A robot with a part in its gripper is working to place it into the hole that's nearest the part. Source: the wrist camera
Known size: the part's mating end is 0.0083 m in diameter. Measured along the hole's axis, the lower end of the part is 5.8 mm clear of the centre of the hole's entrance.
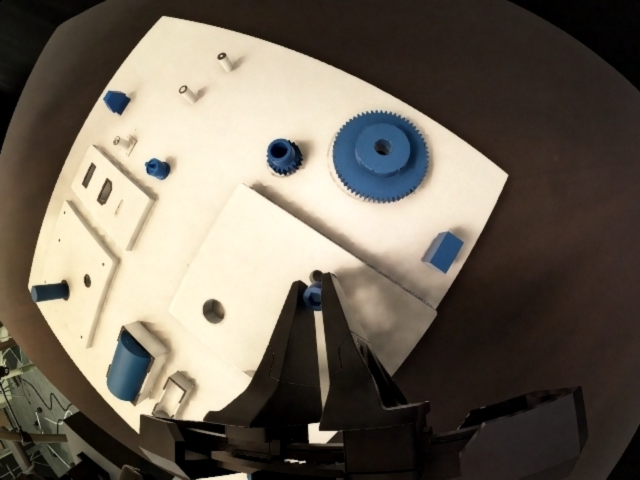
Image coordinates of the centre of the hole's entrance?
(316, 277)
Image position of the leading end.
(330, 279)
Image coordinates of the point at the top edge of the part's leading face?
(329, 272)
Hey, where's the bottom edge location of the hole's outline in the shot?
(316, 285)
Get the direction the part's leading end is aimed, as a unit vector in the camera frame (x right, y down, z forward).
[0.28, -0.21, 0.94]
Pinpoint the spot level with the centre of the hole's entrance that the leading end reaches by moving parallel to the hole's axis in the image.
(330, 278)
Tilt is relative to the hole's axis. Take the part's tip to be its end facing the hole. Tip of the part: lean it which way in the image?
Left
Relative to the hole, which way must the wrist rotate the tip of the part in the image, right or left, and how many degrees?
Left, 10.8 degrees
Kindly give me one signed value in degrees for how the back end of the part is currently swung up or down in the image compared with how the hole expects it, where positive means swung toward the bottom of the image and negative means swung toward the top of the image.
+14.3°
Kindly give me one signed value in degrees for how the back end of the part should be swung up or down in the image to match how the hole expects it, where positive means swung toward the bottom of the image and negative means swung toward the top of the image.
-14.3°
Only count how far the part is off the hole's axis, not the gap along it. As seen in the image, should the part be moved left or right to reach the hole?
Left
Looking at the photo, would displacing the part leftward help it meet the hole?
Yes
